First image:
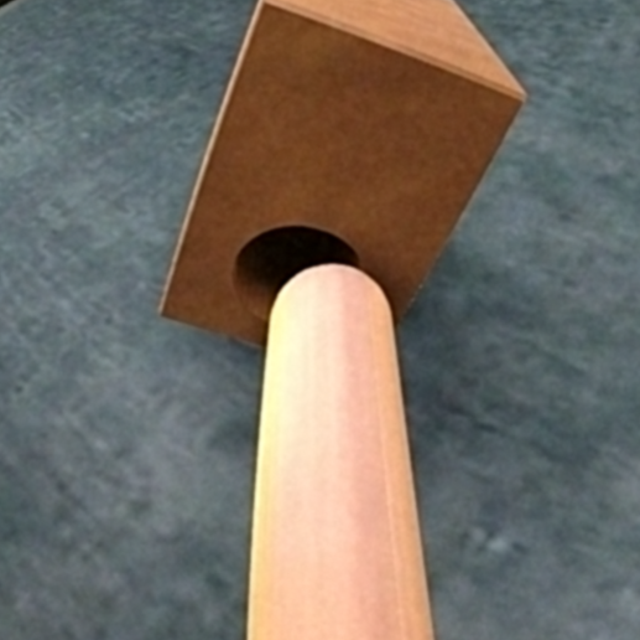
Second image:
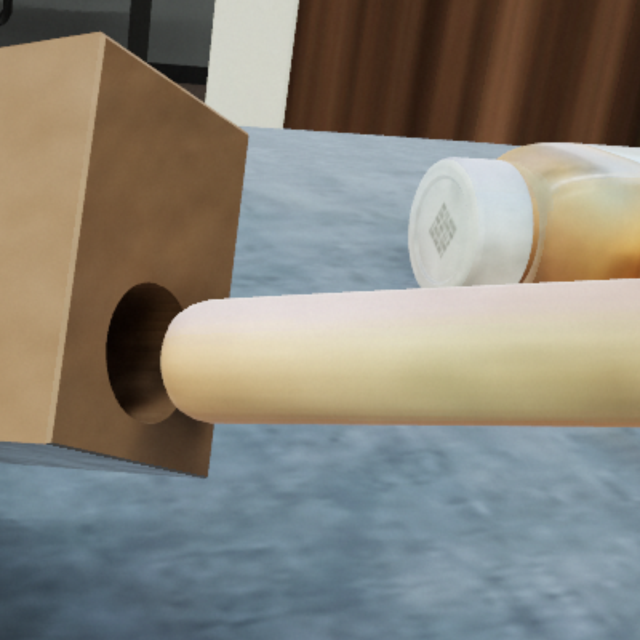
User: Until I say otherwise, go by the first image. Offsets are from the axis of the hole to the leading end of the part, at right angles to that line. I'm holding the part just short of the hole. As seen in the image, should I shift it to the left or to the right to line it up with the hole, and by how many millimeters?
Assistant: To the left, 4.2 mm

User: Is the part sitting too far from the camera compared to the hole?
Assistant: Yes

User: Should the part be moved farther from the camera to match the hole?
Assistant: No
